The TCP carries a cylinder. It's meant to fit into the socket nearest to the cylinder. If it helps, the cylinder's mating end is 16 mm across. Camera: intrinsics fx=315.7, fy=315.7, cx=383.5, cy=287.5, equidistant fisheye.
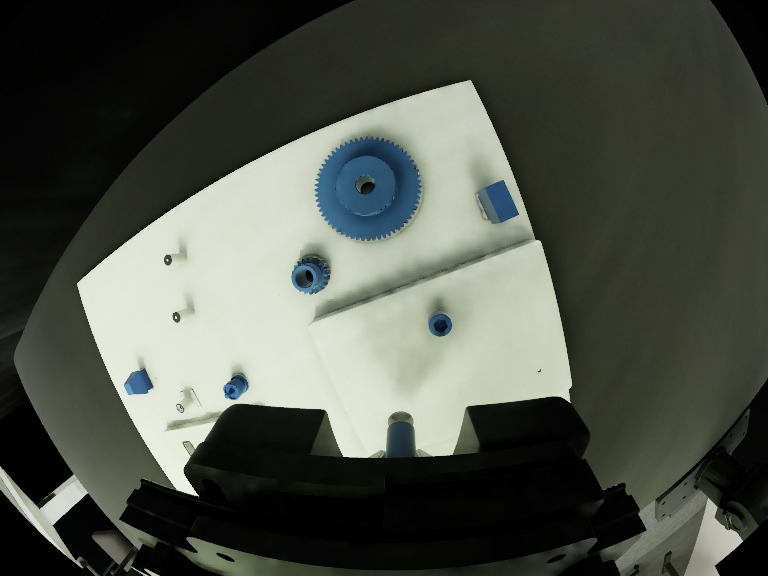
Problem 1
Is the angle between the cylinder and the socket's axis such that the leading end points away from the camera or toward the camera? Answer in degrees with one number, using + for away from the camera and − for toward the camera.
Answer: -7
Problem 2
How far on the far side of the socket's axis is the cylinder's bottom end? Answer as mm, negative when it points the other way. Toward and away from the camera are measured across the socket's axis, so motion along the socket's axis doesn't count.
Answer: -9.4
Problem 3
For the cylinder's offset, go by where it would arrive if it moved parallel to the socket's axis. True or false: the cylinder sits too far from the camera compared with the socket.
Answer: False
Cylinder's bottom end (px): [400, 431]
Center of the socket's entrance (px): [400, 422]
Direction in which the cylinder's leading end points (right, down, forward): [0.05, -0.26, 0.96]
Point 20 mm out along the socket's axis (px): [400, 439]
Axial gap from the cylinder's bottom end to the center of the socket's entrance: 24.3 mm
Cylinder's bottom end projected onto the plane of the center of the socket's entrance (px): [400, 410]
